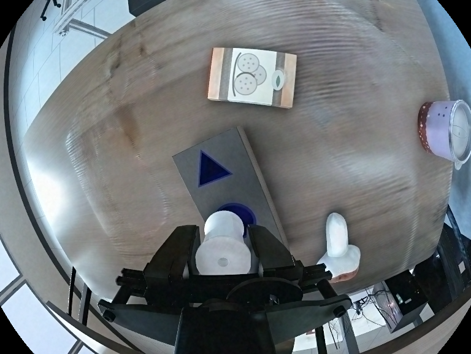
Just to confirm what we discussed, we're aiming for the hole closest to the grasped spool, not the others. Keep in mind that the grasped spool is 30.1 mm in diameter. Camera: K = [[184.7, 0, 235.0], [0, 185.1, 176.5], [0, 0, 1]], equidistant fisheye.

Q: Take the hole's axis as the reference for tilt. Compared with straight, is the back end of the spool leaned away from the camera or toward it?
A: Toward the camera
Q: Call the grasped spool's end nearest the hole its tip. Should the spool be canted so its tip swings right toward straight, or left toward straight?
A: Right
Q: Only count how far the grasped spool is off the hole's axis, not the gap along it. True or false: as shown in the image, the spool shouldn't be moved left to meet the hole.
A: True
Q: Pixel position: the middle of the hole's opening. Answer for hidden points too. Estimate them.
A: (234, 222)
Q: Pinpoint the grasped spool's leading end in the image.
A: (224, 229)
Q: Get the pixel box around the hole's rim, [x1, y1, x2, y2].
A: [216, 205, 253, 237]
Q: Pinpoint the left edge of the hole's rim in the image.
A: (216, 216)
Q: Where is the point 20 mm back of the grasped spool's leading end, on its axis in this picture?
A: (223, 239)
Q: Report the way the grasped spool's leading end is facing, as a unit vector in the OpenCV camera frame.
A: [-0.05, -0.09, 0.99]
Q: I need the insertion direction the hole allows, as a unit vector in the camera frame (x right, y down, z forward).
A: [0.13, -0.29, 0.95]
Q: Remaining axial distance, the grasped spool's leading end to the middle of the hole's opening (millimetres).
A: 11.9 mm
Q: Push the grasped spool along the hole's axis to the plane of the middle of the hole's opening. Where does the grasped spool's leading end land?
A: (226, 221)
